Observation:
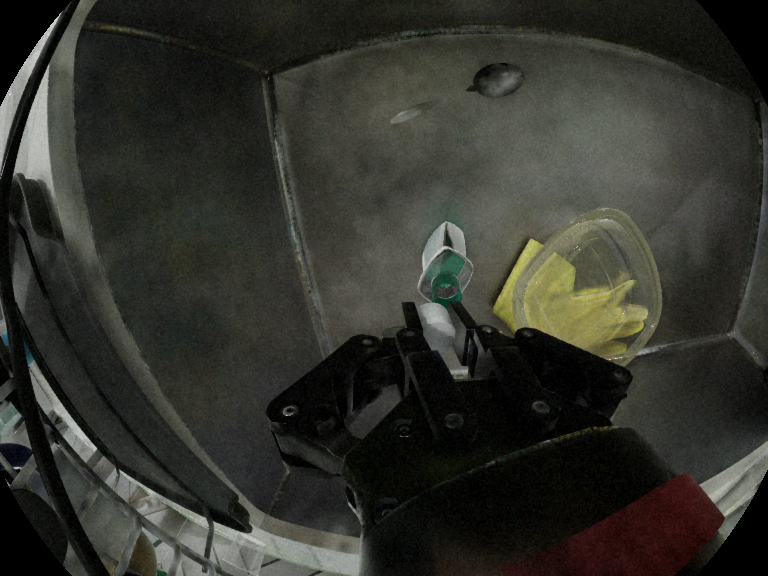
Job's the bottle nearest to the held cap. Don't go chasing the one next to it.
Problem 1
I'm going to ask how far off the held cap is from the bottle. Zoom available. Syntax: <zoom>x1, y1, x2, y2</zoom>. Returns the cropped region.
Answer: <zoom>370, 260, 470, 360</zoom>
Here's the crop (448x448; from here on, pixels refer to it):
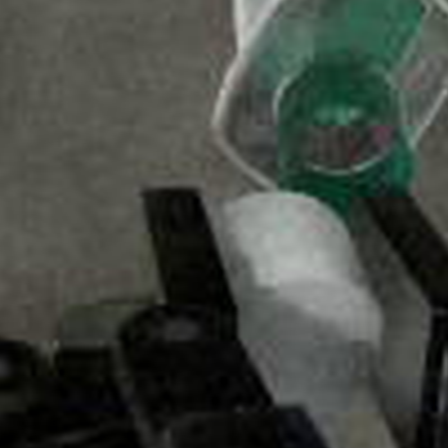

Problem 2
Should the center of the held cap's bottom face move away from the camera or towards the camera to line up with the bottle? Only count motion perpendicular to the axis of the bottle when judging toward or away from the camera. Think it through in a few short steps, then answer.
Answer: Leading end at [266, 265], bottle at [341, 166]
Gap along the axis ≈ 23.1 mm
Pushed straight on, it lands at [271, 184]
Its miss has a component of 18.5 px away from the camera
Scale that way ≈ 6.18 px/mm
Offset = 18.5 / 6.18 = 3.0 mm
=> Towards

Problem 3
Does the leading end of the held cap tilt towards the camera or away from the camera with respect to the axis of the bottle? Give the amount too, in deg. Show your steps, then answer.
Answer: If it were straight, the held cap would be seen about 31° from end-on
It's seen about 36° from end-on
Its back end leans 36 - 31 = 5° away from the camera, so its leading end points towards the camera
=> Towards, 5°

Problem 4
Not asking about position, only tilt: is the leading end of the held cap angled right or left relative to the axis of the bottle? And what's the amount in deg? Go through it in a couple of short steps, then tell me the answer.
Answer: Leading end at [266, 265]
10 mm back along its center line: [281, 311]
If it were straight, that would be at [263, 307]
The difference has a component of 17.8 px right
At about 8.08 px/mm, that's 17.8 / 8.08 = 2.2 mm
Its back end leans asin(2.2 / 10) = 13° that way, so its leading end points left
=> Left, 13°

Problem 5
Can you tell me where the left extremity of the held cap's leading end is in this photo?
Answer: [179, 276]

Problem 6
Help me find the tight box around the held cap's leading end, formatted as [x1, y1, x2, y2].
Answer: [179, 190, 351, 336]

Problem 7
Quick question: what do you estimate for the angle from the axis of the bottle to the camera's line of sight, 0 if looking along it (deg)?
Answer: 26°

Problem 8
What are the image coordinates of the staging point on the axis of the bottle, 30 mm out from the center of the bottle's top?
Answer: [346, 274]

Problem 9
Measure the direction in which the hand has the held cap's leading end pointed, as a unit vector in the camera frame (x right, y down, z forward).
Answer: [-0.06, -0.47, 0.88]

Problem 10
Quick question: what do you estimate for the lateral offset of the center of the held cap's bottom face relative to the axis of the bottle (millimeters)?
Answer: 10.6 mm
